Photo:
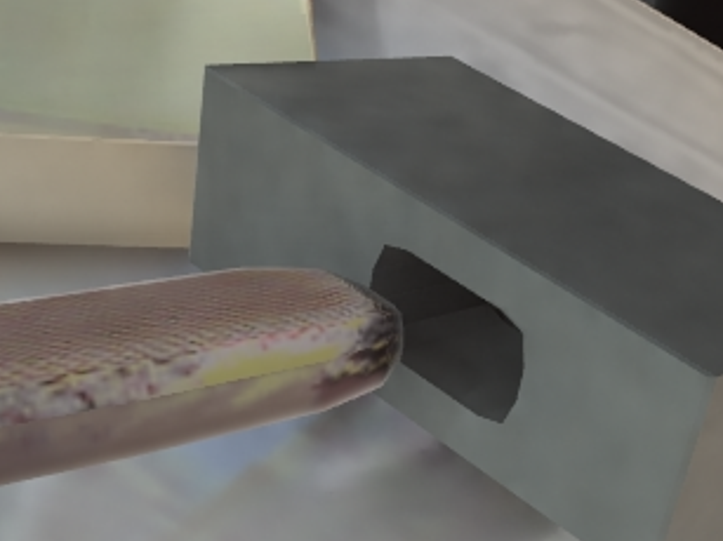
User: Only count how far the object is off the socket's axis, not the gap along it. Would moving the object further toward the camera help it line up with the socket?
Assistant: No
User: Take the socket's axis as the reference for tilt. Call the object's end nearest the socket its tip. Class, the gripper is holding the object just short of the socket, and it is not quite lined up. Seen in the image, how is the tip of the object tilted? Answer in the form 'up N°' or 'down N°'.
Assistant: down 4°
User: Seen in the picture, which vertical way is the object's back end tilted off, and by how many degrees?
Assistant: Up, 4°
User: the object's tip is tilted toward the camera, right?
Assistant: yes
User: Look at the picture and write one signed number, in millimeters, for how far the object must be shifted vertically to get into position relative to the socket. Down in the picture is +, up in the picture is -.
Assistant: +3.1 mm
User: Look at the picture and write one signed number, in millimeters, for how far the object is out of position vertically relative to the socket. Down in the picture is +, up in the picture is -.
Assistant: -3.1 mm
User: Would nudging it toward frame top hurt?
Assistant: Yes
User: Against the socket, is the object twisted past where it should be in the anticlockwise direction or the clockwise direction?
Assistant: anticlockwise
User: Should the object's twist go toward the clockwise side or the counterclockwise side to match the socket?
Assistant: clockwise
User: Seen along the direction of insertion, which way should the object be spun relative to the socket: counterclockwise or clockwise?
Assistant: It should be spun clockwise.
